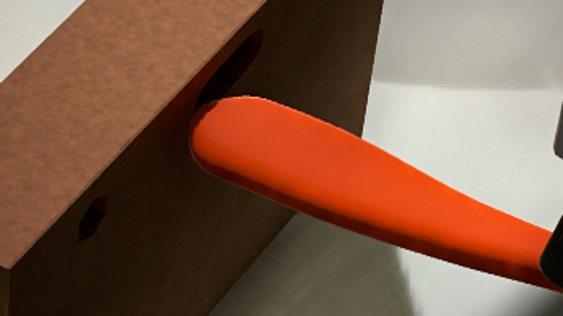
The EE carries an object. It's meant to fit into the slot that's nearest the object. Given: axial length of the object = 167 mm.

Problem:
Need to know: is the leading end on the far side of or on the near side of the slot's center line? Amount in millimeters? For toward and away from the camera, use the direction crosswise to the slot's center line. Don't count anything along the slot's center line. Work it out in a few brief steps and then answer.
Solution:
Leading end at (197, 122), slot at (229, 73)
Gap along the axis ≈ 2.7 mm
Pushed straight in, it lands at (186, 116)
Its miss has a component of 18.5 px to the near side
Scale that way ≈ 1.64 px/mm
Offset = 18.5 / 1.64 = 11.3 mm
Answer: 11.3 mm to the near side

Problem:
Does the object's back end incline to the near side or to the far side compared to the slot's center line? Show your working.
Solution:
If it were straight, the object would be seen about 71° from end-on
It's seen about 65° from end-on
Its back end leans 71 - 65 = 6° to the near side, so its leading end points to the far side
Answer: Near side

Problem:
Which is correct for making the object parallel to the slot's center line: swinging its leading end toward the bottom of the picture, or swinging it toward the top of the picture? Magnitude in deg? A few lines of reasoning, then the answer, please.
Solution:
Leading end at (197, 122)
50 mm back along its center line: (416, 200)
If it were straight, that would be at (410, 232)
The difference has a component of 31.1 px toward the top of the picture
At about 5.1 px/mm, that's 31.1 / 5.1 = 6.1 mm
Its back end leans asin(6.1 / 50) = 7° that way, so its leading end points toward the bottom of the picture
Answer: 7° up

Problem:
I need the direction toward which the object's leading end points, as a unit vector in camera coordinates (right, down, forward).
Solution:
[-0.88, -0.30, 0.37]
